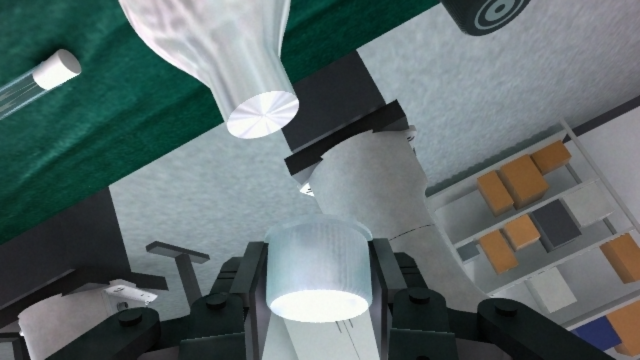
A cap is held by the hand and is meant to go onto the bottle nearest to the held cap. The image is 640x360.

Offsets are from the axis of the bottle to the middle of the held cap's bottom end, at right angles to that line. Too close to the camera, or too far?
Too far.
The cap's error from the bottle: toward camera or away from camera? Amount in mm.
Away from camera, 7.3 mm.
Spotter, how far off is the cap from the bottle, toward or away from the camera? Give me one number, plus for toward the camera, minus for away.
-7.3 mm
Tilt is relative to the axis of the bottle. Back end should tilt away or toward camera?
away
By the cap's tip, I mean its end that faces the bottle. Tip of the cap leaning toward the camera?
No
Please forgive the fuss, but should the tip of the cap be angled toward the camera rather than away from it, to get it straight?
Yes
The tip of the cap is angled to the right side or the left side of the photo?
It is angled to the right side.
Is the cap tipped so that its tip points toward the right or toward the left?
Its tip points toward the right.
